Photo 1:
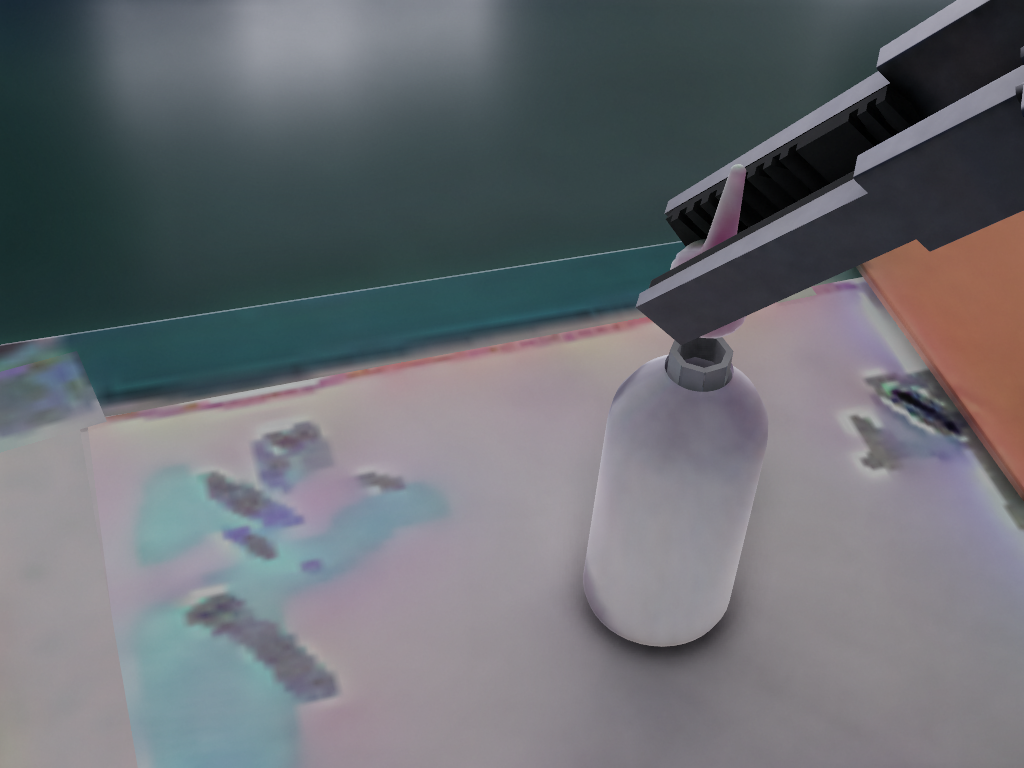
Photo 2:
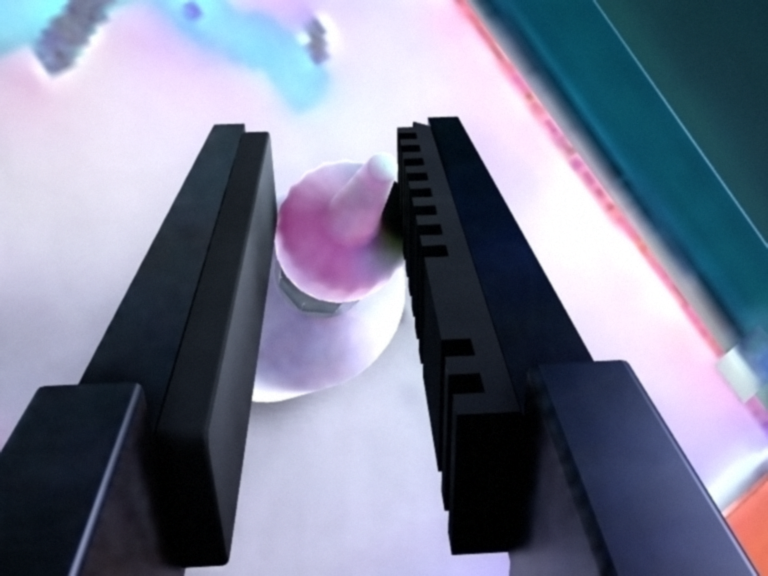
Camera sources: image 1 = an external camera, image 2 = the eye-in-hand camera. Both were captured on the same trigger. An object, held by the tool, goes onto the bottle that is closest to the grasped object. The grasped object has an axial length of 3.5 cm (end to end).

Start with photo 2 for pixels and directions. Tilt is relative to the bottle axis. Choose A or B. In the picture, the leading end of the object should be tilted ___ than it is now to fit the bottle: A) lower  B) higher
A
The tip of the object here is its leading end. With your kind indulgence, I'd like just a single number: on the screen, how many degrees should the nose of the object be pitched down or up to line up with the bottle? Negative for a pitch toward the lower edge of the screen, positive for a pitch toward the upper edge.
-3.4°
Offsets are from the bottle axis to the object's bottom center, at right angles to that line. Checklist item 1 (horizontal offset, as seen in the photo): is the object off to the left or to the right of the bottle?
Right
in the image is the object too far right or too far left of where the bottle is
too far right
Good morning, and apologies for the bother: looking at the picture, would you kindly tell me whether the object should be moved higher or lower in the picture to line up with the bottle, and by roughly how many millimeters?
Lower, by 1 mm
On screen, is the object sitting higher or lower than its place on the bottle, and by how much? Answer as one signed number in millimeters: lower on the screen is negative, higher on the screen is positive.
+1 mm
